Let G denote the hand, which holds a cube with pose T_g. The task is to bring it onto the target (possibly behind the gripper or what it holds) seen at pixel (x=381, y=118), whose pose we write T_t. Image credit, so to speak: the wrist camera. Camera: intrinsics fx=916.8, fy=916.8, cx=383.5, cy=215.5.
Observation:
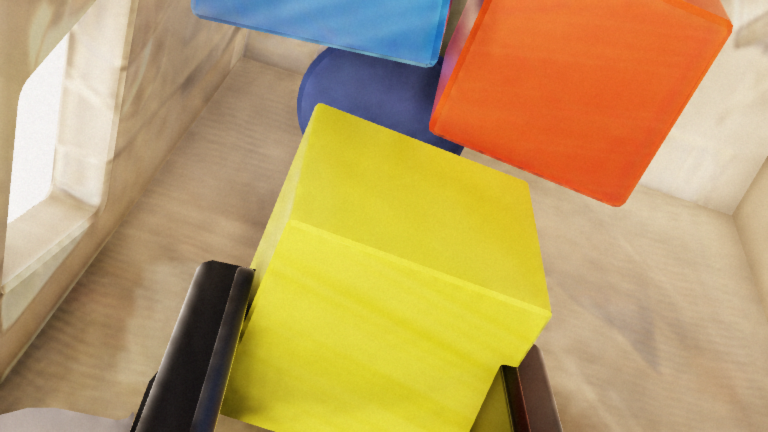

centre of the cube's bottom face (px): x=383, y=228
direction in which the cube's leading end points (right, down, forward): [0.05, -0.55, 0.83]
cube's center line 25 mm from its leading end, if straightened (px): x=350, y=348
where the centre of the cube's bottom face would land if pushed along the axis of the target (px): x=411, y=124

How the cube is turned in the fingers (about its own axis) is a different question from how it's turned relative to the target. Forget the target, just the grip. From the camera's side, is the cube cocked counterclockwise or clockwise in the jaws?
clockwise

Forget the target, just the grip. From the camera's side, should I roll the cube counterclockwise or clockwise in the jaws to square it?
counterclockwise

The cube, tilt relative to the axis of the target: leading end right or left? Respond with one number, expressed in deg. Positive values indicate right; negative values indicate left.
-5.9

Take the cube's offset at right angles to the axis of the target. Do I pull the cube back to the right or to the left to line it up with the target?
left

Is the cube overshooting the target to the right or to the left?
right

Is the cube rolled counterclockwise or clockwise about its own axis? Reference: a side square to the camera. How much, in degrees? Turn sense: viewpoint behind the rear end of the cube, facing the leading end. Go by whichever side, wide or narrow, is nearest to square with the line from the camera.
clockwise, 18.2°
